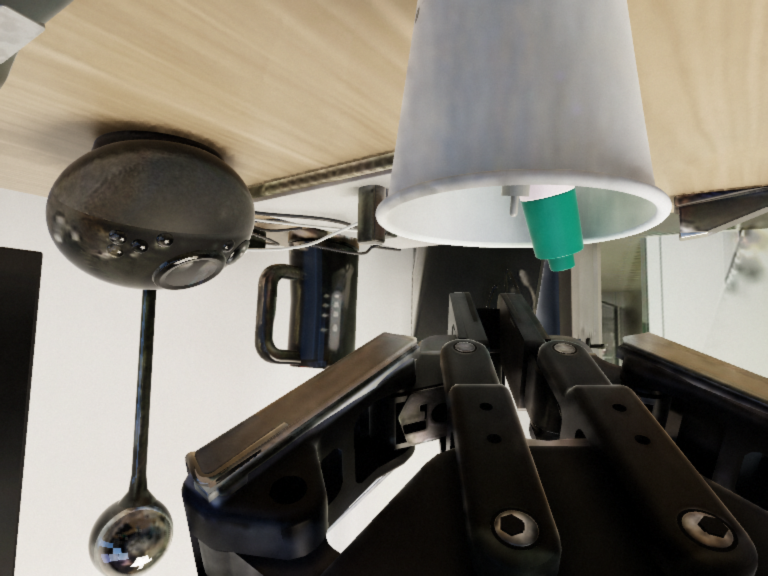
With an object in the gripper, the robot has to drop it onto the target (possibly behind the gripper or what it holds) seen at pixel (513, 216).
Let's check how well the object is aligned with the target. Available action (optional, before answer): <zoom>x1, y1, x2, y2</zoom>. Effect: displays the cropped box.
<zoom>380, 160, 550, 330</zoom>
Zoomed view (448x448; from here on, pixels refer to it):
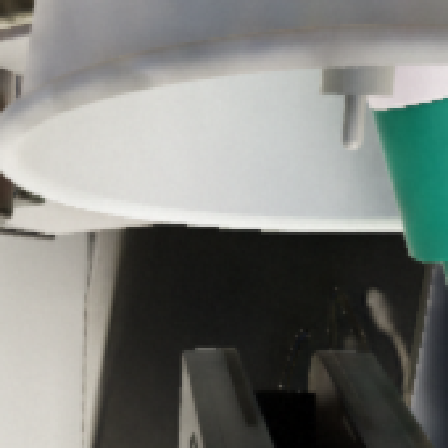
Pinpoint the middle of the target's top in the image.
(352, 148)
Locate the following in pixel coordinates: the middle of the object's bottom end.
(271, 393)
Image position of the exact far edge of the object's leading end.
(272, 395)
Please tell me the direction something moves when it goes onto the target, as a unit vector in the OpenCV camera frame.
[0.02, -1.00, 0.09]
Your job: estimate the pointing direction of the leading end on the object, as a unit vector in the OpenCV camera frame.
[0.01, -1.00, 0.10]
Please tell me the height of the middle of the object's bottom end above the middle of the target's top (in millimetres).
30.8 mm
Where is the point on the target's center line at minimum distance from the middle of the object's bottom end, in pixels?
(352, 393)
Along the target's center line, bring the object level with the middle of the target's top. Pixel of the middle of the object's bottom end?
(271, 155)
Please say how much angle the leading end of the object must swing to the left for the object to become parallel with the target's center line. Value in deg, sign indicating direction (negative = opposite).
-0.8
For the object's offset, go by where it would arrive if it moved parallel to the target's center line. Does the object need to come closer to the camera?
Yes.
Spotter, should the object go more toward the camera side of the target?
Yes
